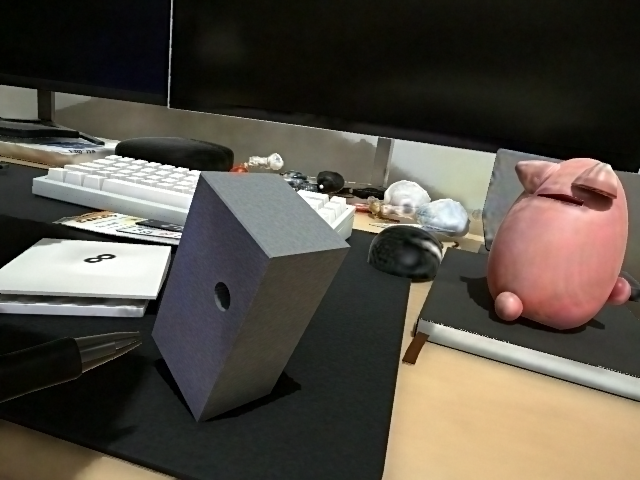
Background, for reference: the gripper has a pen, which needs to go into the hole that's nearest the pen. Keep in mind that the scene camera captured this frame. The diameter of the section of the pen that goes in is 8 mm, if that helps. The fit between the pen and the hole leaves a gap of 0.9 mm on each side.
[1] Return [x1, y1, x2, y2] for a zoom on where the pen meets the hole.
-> [10, 200, 260, 450]
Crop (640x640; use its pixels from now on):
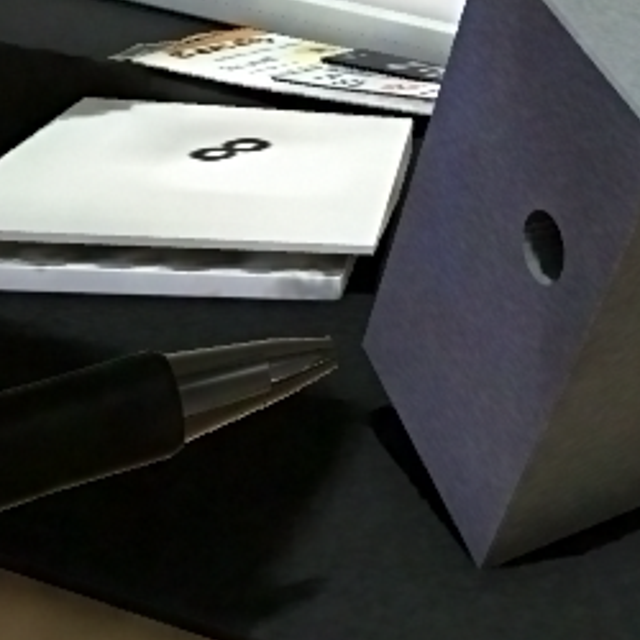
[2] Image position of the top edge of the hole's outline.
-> (535, 209)
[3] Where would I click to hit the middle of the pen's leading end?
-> (332, 352)
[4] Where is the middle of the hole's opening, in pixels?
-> (542, 247)
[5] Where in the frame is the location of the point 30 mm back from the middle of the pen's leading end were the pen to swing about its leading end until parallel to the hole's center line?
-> (21, 426)
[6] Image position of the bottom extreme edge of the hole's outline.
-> (550, 285)
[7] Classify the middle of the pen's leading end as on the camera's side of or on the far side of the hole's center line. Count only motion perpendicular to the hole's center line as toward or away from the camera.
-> far side
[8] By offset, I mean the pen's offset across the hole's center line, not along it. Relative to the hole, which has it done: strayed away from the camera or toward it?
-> away
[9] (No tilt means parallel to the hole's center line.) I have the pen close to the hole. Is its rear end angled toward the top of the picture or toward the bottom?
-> Bottom
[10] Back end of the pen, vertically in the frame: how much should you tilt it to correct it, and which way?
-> 3°, up
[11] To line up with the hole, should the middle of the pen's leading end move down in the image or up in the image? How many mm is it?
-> up, 7.0 mm
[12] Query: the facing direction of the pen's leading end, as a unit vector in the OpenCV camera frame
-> [0.73, -0.14, 0.67]
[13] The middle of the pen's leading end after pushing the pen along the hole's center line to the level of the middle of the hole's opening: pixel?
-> (524, 307)
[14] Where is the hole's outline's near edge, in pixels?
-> (563, 242)
